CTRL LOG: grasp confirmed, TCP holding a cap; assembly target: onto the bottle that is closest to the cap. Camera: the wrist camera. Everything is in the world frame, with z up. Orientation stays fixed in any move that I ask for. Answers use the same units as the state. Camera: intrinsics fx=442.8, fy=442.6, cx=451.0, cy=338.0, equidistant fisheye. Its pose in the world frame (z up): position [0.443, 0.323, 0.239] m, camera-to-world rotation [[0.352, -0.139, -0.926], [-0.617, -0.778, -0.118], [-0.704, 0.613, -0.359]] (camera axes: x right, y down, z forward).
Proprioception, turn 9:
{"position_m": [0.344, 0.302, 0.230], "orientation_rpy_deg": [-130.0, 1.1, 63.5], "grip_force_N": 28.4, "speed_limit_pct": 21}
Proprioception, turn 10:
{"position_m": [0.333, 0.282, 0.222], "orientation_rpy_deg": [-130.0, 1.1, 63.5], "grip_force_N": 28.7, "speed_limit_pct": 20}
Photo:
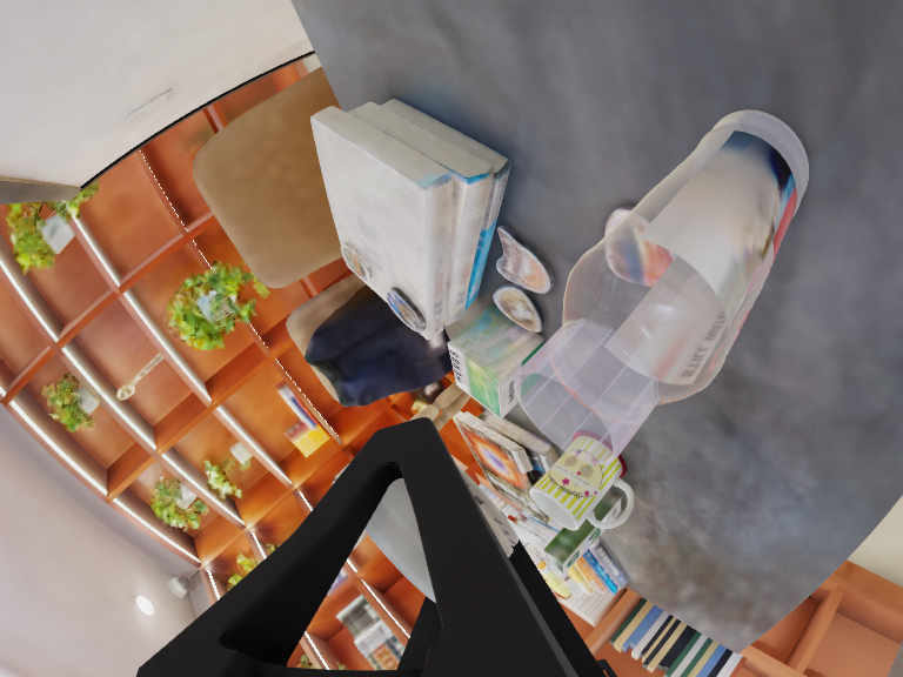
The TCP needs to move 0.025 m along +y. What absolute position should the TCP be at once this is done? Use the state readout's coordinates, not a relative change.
[0.333, 0.307, 0.222]
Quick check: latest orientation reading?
[-130.0, 1.1, 63.5]
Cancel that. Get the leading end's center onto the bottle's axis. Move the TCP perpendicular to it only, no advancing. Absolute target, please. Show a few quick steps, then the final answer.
Now at [0.333, 0.282, 0.222]
Move by [0.005, -0.005, 0.000]
x: 0.333 + 0.005 = 0.338
y: 0.282 - 0.005 = 0.277
z: 0.222 + 0.000 = 0.222
Answer: [0.338, 0.277, 0.222]
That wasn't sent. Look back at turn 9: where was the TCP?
[0.344, 0.302, 0.230]
